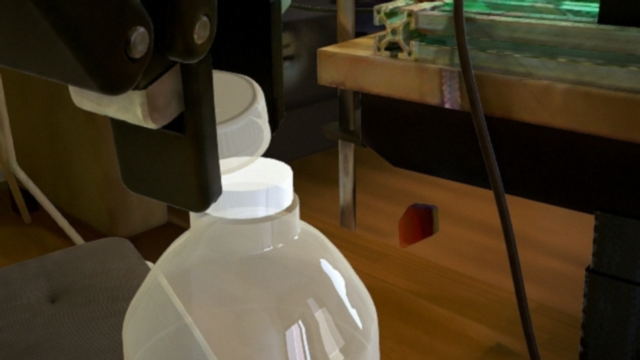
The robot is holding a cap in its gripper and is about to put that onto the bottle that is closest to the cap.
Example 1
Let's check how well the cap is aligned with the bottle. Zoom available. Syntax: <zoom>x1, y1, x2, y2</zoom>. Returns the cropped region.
<zoom>60, 0, 360, 300</zoom>
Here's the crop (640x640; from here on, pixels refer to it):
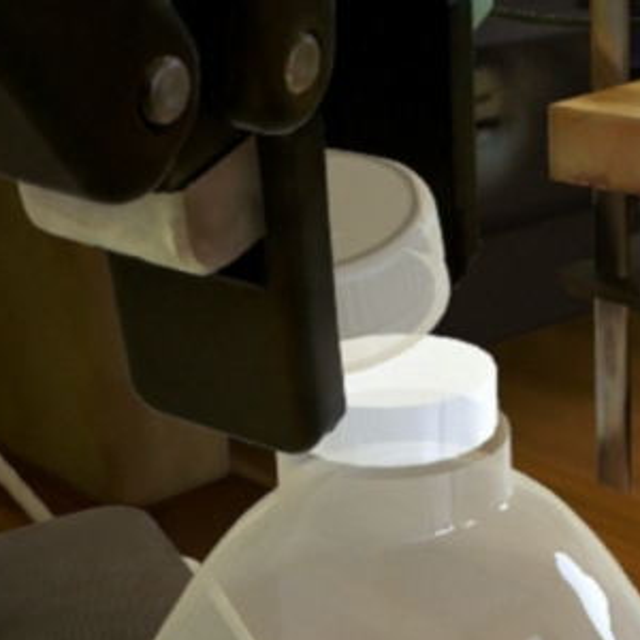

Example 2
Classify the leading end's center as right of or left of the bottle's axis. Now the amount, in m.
0.0073 m left

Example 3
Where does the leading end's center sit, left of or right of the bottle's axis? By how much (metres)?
0.0073 m left

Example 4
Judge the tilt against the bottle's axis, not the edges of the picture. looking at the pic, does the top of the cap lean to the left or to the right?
left

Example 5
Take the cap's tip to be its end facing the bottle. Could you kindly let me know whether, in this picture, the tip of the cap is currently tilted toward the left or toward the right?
The tip is tilted toward the right.

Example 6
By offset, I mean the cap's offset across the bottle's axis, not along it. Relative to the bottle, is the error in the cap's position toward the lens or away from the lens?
Away from the lens

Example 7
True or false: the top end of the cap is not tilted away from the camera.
True
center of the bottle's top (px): (392, 367)
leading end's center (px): (319, 301)
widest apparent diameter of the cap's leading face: 264 px
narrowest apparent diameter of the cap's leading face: 146 px
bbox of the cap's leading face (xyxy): [188, 231, 449, 381]
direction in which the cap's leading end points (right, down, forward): [0.05, 0.79, 0.61]
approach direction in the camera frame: [0.00, 0.93, 0.36]
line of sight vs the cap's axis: 56 deg
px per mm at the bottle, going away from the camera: 3.3
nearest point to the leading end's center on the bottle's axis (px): (390, 311)
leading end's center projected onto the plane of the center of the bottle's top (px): (322, 356)
